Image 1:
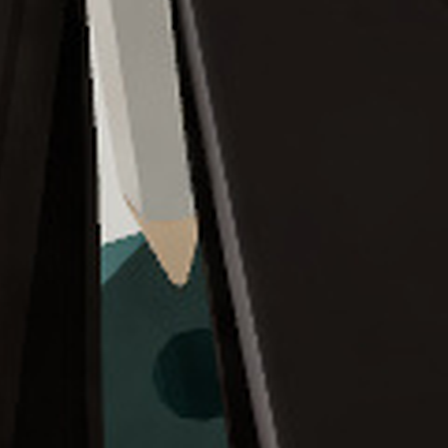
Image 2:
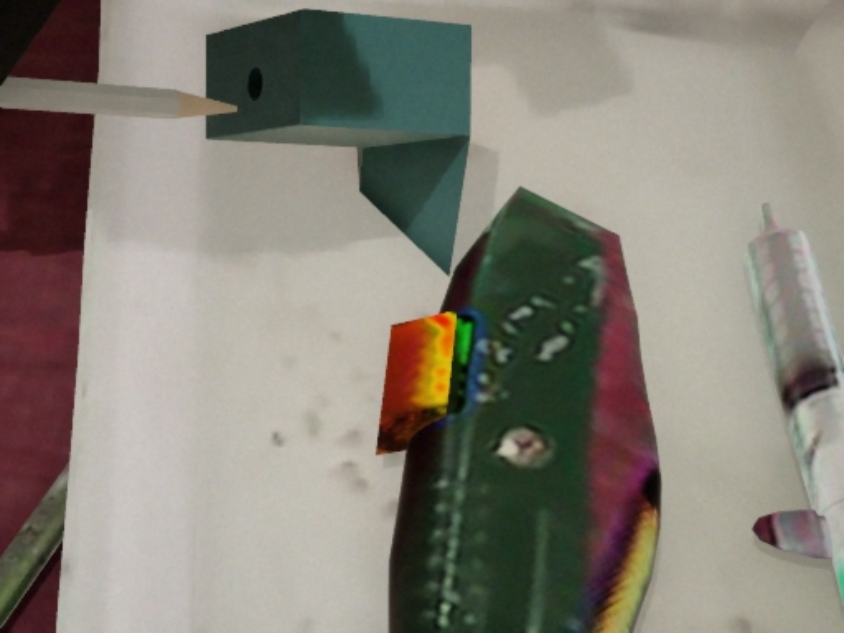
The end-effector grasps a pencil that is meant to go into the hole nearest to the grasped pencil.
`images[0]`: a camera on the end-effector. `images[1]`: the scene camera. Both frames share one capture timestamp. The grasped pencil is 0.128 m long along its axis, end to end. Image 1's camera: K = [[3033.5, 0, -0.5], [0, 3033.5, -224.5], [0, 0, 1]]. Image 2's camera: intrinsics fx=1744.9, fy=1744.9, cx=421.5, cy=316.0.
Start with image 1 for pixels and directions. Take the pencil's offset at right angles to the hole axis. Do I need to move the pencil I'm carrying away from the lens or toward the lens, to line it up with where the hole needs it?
I need to move it toward the lens.
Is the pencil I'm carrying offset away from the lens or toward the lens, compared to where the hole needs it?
It's offset away from the lens.
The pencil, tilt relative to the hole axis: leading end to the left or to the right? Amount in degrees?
Left, 1°
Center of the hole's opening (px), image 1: (202,373)
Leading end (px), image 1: (179,277)
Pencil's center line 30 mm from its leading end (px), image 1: (148,61)
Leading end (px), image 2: (236,109)
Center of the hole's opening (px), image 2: (255,83)
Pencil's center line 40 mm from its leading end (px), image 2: (52,95)
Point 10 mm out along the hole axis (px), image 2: (211,80)
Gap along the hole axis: 2.5 mm
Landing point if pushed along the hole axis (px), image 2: (247,109)
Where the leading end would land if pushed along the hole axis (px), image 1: (181,293)
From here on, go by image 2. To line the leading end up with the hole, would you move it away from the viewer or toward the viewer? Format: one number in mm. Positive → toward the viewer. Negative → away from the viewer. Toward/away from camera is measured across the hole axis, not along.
+3.0
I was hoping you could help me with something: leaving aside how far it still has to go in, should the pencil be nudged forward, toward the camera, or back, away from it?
forward
